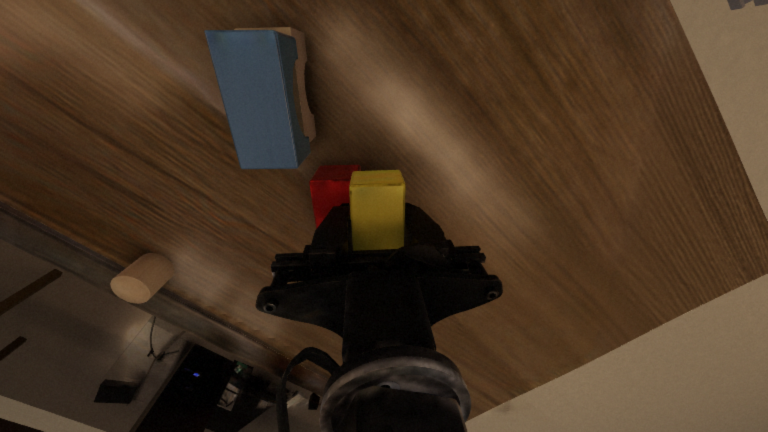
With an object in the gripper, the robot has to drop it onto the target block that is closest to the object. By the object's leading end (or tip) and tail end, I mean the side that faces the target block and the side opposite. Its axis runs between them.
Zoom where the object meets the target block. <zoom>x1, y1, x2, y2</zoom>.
<zoom>230, 100, 480, 350</zoom>
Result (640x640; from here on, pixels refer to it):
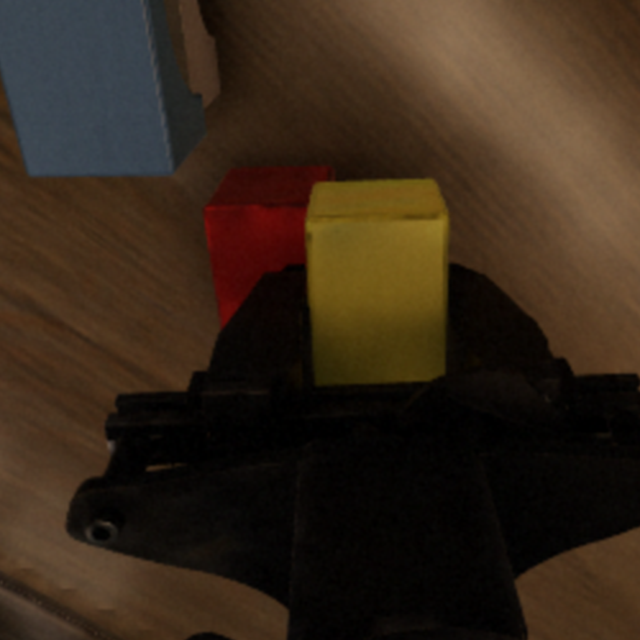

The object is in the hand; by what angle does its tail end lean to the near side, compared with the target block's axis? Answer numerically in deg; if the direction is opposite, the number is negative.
5

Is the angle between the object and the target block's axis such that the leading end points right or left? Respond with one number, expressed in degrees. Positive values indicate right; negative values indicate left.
-3

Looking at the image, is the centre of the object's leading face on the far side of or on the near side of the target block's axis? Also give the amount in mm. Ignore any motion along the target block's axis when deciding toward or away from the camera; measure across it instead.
13.7 mm to the near side

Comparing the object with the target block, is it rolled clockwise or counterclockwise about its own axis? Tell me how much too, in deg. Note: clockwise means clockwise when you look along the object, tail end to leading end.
1 deg clockwise

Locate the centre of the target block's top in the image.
[274, 312]

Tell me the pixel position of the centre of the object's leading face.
[375, 297]

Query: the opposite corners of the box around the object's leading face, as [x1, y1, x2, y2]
[310, 177, 436, 403]

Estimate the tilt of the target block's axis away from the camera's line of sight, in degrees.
31

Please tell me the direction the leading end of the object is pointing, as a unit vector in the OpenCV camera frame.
[-0.07, -0.39, 0.92]

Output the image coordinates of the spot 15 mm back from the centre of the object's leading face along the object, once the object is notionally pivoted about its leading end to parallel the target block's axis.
[373, 327]

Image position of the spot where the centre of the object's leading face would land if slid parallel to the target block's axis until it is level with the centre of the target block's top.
[375, 284]

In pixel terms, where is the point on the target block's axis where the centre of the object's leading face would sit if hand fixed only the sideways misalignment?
[270, 326]

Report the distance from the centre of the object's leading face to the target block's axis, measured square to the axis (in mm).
28.3
